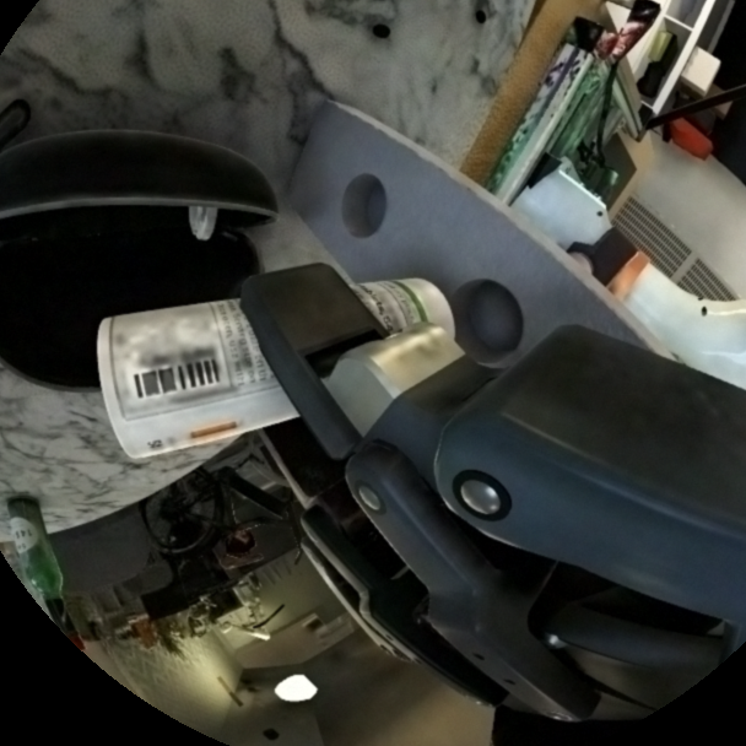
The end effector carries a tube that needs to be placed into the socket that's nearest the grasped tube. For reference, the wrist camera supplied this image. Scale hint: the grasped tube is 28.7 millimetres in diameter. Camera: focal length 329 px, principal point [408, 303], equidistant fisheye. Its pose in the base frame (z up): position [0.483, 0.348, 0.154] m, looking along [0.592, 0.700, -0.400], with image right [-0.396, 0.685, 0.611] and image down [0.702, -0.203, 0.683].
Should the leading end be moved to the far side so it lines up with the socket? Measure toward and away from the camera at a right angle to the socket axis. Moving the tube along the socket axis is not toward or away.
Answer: no

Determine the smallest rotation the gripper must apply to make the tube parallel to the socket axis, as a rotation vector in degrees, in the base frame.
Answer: [-6, 1, -5]

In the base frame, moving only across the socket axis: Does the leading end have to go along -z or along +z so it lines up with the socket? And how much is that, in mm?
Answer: +z, 9.1 mm

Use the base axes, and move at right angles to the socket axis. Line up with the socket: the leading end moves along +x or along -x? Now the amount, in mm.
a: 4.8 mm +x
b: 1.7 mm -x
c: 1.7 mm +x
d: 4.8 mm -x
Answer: d
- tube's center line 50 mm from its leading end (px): [255, 361]
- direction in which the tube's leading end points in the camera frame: [0.74, -0.12, 0.67]
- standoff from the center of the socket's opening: 22.7 mm

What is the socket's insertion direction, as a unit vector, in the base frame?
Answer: [0.10, 0.99, 0.00]
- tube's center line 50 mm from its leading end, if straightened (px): [266, 368]

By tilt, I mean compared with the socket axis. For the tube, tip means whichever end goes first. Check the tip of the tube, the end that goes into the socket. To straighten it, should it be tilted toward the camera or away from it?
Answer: Away from it

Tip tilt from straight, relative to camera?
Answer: 7° toward the camera.
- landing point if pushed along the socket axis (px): [457, 313]
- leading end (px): [418, 325]
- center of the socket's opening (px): [482, 321]

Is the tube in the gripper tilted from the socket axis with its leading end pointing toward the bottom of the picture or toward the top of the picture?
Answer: down

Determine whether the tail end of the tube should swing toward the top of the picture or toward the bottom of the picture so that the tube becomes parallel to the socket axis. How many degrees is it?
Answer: down, 3 degrees
